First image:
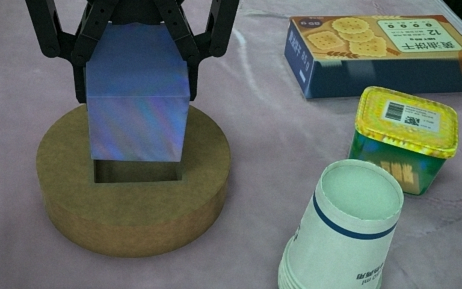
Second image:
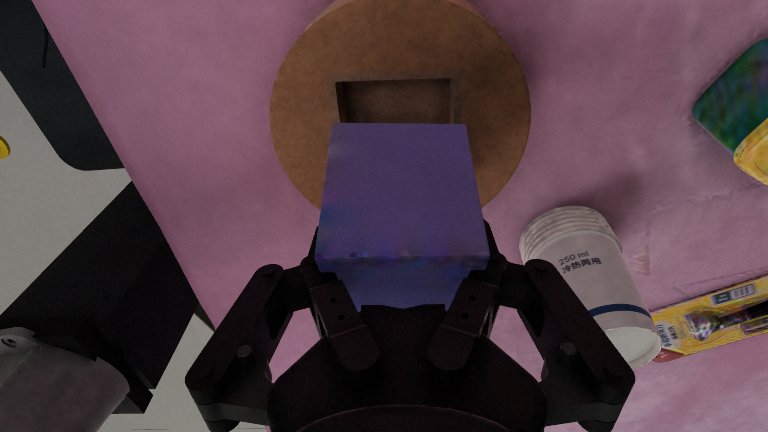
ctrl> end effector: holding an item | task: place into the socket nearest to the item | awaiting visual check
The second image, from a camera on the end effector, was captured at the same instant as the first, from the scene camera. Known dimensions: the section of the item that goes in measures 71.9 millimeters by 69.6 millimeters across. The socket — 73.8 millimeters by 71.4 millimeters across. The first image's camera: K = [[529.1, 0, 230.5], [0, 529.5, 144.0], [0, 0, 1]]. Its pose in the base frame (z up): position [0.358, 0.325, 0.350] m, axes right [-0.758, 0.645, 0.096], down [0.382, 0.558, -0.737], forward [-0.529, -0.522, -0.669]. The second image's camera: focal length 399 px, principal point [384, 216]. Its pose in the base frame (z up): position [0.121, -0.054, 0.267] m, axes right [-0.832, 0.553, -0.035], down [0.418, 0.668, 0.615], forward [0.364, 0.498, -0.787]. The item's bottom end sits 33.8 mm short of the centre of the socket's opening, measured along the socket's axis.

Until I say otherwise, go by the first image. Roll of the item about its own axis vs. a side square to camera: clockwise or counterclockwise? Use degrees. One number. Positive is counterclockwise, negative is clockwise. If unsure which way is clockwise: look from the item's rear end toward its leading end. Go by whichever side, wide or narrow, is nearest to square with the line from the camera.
-1
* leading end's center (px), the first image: [136, 123]
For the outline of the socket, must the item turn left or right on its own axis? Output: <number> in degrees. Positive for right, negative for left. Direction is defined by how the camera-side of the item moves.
3
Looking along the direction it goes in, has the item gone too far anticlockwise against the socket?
No
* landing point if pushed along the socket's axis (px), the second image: [399, 144]
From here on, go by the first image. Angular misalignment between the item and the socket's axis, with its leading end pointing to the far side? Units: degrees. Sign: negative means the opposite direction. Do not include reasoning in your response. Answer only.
15
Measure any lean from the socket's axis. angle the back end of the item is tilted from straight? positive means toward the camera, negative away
+15°
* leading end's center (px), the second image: [399, 172]
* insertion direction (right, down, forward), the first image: [-0.10, 0.74, 0.67]
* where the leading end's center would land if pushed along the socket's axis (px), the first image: [136, 154]
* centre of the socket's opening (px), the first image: [136, 150]
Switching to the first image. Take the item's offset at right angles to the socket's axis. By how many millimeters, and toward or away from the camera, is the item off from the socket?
4.0 mm toward the camera.
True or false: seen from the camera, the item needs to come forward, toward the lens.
False
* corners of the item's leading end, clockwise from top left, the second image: [331, 121], [471, 122], [451, 211], [343, 210]
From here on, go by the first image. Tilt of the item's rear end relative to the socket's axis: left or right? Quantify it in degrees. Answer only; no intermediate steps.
1° right
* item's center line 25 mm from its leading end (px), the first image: [135, 104]
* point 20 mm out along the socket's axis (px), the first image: [135, 133]
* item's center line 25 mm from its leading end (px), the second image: [399, 206]
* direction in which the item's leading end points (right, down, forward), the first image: [-0.15, 0.54, 0.83]
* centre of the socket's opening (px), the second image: [398, 138]
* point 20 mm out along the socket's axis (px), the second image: [398, 154]
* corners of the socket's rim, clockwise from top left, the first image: [93, 124], [174, 121], [182, 180], [91, 185]
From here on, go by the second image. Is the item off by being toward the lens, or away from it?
Away from the lens, 4.0 mm.
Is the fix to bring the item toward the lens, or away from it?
Toward the lens, 4.0 mm.
